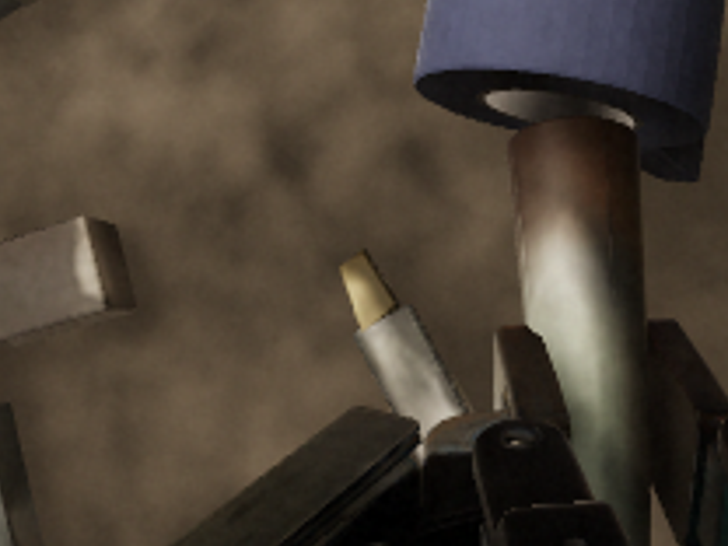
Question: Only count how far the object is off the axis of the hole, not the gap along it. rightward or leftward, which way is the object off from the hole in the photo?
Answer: rightward
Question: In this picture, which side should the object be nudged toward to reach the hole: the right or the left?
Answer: It should be nudged toward the left.
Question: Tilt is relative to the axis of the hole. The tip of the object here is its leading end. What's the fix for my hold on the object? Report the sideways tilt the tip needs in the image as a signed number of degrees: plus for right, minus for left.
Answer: 13°
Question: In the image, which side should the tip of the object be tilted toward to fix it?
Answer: Right
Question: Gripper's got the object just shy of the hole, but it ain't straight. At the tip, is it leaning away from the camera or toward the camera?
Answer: Away
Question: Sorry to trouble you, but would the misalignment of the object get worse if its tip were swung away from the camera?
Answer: Yes
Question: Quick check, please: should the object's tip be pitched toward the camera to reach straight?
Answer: Yes
